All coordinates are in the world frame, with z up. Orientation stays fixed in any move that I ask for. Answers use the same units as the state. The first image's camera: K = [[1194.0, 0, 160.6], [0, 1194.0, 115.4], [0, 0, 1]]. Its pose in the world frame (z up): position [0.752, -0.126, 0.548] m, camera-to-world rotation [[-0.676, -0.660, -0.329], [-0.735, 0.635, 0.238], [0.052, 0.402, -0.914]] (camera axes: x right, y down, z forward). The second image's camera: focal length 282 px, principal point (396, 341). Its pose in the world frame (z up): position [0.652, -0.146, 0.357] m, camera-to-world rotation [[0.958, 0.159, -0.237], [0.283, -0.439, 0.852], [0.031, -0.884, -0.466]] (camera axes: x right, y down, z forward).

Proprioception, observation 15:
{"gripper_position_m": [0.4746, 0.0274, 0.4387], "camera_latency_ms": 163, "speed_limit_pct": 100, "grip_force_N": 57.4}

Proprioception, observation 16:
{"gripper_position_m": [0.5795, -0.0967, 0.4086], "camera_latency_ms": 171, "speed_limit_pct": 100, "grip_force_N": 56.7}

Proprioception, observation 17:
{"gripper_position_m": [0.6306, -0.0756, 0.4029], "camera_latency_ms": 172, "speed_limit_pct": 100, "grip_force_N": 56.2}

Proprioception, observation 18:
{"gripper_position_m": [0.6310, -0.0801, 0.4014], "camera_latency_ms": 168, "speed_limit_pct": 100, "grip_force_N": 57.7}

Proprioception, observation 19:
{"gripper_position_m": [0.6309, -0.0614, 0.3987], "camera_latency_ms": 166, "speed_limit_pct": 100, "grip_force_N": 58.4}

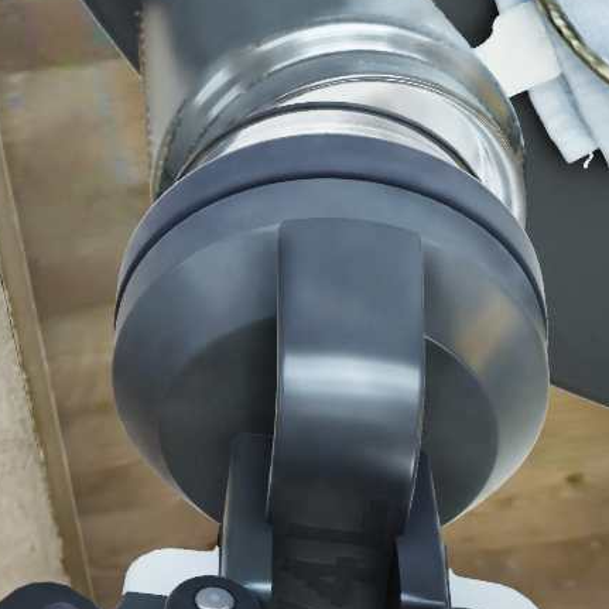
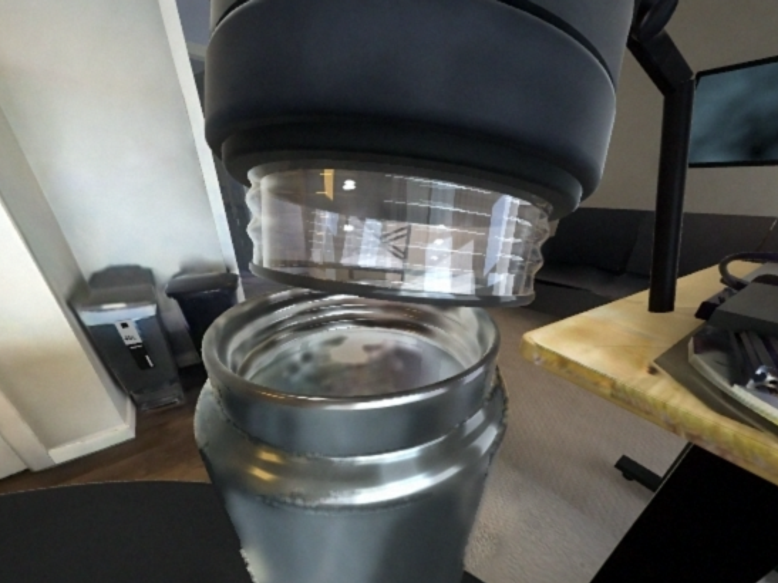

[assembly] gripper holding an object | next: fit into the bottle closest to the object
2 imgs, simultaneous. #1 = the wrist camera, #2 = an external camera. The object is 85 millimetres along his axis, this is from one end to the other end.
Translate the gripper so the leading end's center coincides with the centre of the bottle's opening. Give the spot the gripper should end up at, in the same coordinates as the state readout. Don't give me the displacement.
[0.6224, -0.0648, 0.3894]
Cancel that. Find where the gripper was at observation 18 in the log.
[0.6310, -0.0801, 0.4014]
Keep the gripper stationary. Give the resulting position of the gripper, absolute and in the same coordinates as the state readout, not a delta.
[0.6309, -0.0614, 0.3987]
